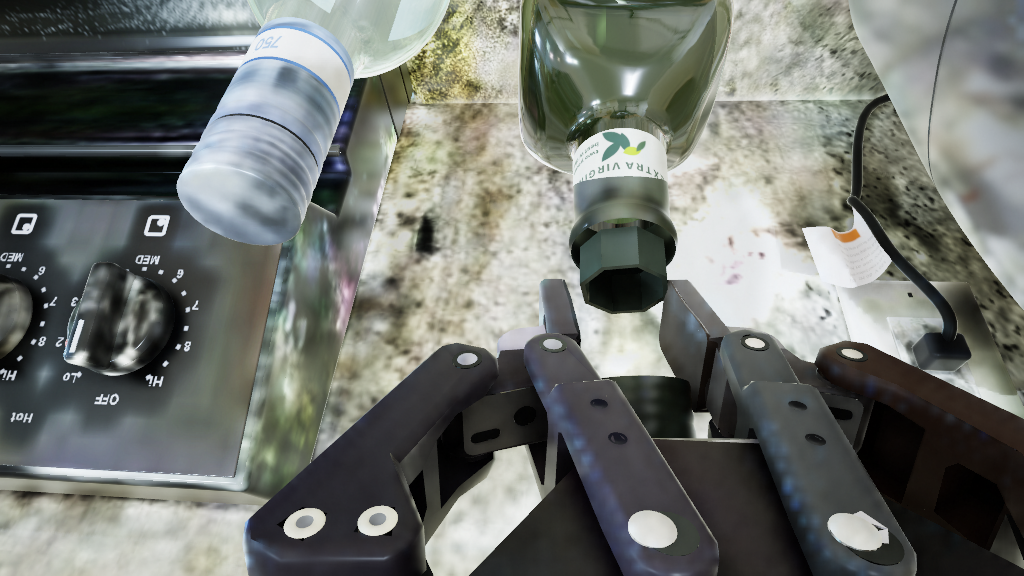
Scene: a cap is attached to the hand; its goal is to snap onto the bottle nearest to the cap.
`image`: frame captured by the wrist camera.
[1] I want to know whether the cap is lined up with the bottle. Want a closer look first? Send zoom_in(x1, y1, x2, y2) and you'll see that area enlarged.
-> zoom_in(480, 220, 740, 480)
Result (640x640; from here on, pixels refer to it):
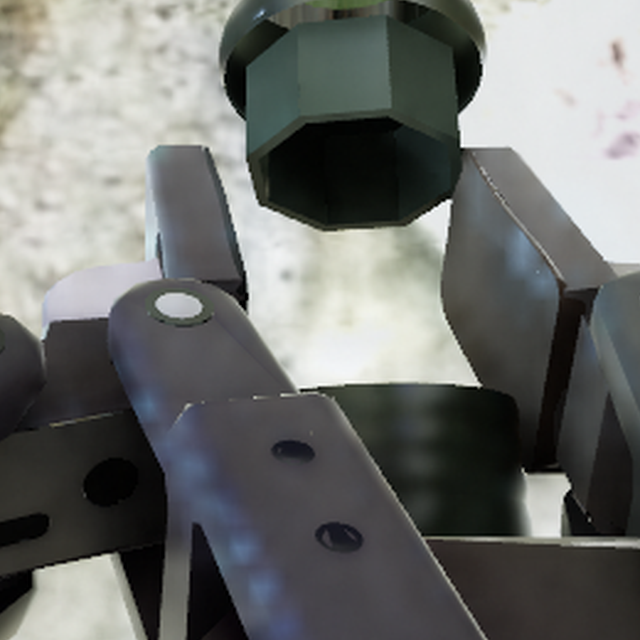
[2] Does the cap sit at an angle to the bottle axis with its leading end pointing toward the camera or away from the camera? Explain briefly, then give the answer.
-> If it were straight, the cap would be seen about 65° from end-on
It's seen about 80° from end-on
Its rear end leans 80 - 65 = 15° away from the camera, so its leading end points toward the camera
=> toward
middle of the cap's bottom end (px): (363, 411)
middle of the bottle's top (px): (355, 174)
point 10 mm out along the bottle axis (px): (358, 248)
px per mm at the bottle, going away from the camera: 4.9
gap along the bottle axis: 29.8 mm
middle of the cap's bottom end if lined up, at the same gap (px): (365, 410)
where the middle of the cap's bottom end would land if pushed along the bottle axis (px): (353, 175)
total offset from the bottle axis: 0.3 mm
